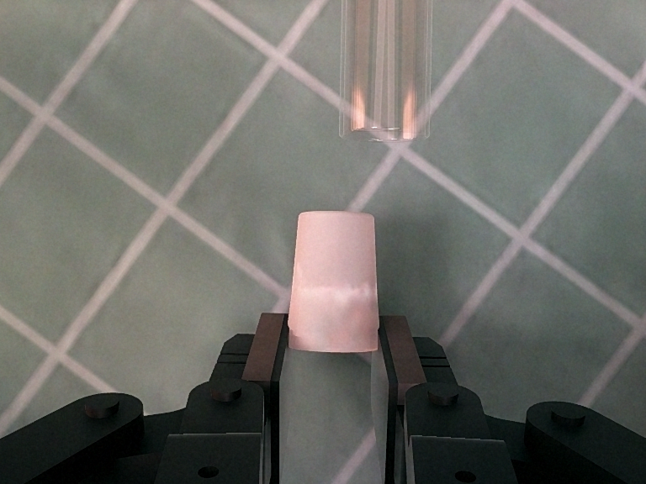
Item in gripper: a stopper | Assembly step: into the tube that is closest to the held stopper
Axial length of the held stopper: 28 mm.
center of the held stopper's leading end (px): (336, 214)
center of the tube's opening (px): (383, 136)
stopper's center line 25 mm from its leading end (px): (333, 333)
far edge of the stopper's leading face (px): (337, 217)
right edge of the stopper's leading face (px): (374, 214)
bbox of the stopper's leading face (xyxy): [298, 210, 374, 217]
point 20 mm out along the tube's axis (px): (381, 227)
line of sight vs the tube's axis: 83°
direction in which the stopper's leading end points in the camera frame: [0.03, -1.00, 0.05]
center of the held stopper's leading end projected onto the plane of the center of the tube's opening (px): (338, 131)
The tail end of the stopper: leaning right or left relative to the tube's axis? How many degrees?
0°
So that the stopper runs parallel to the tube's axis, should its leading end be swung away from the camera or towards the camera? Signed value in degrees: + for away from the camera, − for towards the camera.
-4
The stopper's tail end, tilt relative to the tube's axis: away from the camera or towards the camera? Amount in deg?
towards, 4°
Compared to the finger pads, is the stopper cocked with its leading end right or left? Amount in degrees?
0°
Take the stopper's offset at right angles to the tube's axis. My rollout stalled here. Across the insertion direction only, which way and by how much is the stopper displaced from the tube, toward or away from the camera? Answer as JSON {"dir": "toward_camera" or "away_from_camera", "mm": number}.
{"dir": "toward_camera", "mm": 7.3}
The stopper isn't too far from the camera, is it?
No, it isn't.
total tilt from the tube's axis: 4°
